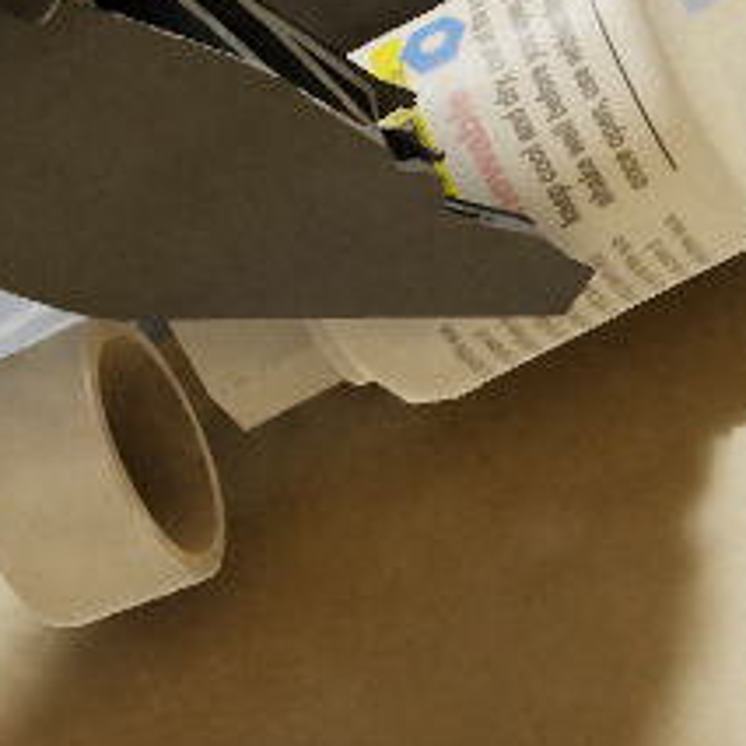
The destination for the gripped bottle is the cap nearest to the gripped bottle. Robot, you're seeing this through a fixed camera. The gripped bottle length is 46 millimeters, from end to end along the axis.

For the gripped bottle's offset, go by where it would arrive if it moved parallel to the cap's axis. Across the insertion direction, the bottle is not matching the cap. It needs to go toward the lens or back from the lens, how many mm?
Toward the lens, 3.6 mm.
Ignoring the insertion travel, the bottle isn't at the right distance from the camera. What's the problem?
It's too far from the camera.
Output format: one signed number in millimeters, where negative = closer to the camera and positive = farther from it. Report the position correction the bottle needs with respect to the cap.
-3.6
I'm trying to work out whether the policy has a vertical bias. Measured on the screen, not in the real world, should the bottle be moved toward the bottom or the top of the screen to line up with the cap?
Bottom
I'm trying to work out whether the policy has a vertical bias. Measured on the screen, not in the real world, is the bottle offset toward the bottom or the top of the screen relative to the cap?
Top
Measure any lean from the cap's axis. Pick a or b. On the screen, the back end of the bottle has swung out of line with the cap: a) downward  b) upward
b
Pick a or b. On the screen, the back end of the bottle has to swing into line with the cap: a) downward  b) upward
a
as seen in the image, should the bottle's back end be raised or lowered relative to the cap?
it should be lowered.
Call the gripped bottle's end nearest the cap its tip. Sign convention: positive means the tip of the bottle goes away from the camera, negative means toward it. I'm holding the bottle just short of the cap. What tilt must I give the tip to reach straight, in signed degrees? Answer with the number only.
6
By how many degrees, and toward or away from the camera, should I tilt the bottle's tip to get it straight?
6 degrees, away from the camera.
